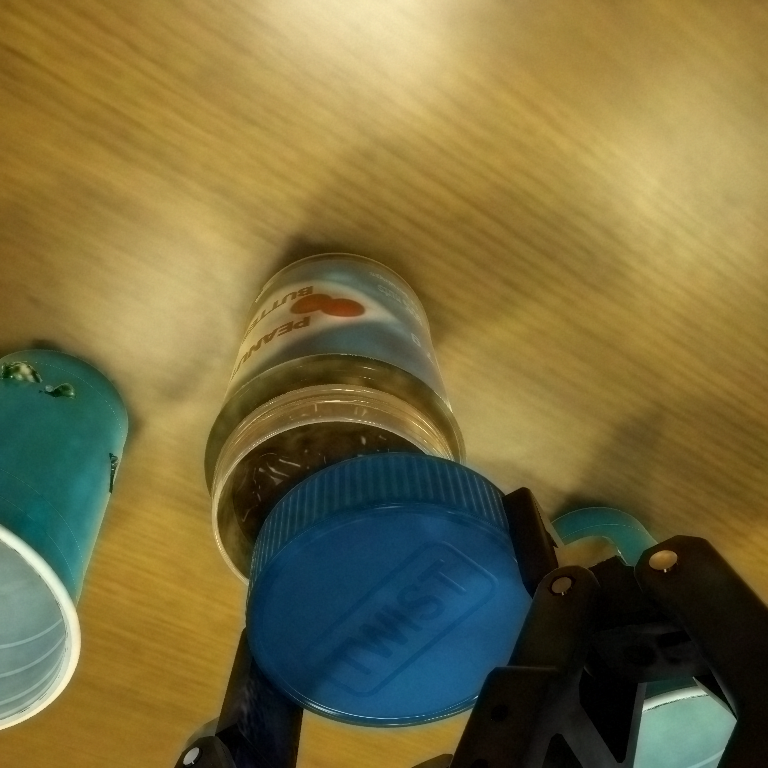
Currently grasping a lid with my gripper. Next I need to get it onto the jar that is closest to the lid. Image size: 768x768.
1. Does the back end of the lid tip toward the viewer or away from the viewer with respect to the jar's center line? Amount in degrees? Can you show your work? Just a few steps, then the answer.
If it were straight, the lid would be seen about 42° from end-on
It's seen about 41° from end-on
Its back end leans 42 - 41 = 1° toward the viewer, so its leading end points away from the viewer
So: 1° toward
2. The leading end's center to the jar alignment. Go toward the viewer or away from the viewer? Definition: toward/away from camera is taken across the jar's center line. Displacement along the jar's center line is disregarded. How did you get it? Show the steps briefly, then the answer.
Leading end at [392, 570], jar at [336, 524]
Gap along the axis ≈ 4.8 mm
Pushed straight on, it lands at [391, 557]
Its miss has a component of 36.5 px away from the viewer
Scale that way ≈ 2.99 px/mm
Offset = 36.5 / 2.99 = 12.2 mm
So: Toward
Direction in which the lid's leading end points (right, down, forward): [-0.06, -0.44, 0.90]
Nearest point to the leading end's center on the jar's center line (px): [336, 536]
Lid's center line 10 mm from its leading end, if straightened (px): [394, 598]
